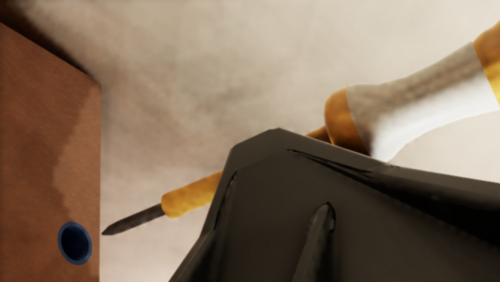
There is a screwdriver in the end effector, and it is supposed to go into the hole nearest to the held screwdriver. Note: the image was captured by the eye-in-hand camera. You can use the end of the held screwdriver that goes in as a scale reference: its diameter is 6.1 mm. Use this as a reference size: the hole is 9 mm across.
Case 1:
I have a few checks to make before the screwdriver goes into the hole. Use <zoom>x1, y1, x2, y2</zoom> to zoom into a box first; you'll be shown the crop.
<zoom>40, 112, 210, 282</zoom>
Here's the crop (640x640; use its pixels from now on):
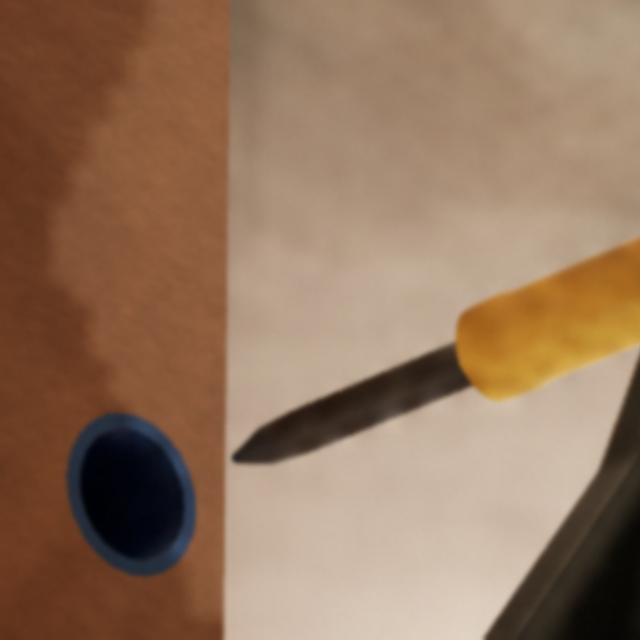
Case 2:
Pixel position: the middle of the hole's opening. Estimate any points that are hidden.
[133, 493]
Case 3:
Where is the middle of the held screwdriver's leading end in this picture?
[235, 458]
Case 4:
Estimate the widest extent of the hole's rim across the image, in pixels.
136 px
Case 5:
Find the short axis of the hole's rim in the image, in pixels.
100 px
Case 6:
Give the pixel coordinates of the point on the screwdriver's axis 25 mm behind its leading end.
[540, 331]
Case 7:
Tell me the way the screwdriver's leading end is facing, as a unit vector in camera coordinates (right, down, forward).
[-0.83, 0.37, 0.41]
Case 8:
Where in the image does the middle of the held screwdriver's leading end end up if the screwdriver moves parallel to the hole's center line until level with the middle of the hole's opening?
[131, 502]
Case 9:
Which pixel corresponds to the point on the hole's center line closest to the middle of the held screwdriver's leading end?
[237, 449]
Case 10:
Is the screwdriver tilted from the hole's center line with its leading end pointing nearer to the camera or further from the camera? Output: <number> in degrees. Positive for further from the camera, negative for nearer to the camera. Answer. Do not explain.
0
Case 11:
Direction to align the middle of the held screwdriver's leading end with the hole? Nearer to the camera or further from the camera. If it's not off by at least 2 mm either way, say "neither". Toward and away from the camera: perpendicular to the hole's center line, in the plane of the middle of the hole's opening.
neither
